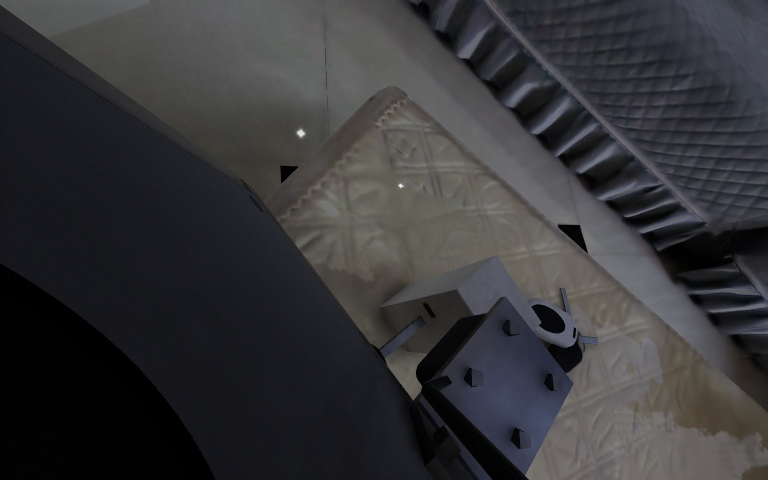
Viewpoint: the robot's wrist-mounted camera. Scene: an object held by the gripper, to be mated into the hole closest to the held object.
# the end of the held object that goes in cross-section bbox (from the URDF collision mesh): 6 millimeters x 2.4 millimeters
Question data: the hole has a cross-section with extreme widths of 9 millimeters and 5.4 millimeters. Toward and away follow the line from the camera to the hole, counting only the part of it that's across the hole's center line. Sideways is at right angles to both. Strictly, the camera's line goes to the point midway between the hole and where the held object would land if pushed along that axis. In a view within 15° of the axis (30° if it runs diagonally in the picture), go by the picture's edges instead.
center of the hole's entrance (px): (429,310)
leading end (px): (422,319)
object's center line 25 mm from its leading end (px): (388,347)
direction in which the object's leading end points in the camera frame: [0.77, -0.51, 0.38]
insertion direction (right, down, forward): [0.76, -0.47, 0.45]
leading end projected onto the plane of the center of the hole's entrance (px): (428,314)
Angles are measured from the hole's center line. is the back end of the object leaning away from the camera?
yes
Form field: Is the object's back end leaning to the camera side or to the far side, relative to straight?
The back end leans 5° to the far side.
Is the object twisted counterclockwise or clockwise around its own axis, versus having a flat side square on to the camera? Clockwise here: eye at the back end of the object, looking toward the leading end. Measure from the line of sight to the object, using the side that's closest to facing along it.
clockwise
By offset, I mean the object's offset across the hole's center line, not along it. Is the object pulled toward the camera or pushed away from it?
pushed
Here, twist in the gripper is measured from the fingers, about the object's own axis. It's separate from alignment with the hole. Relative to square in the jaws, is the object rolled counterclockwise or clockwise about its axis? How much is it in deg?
Hard to tell from this view: probably between 29 degrees clockwise and 13 degrees counterclockwise. A closer look or another angle would help.
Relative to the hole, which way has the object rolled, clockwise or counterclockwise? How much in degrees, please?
Unclear from this view: probably between 54 degrees clockwise and 11 degrees clockwise. I'd look again from closer, or from another side.
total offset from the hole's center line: 3.8 mm
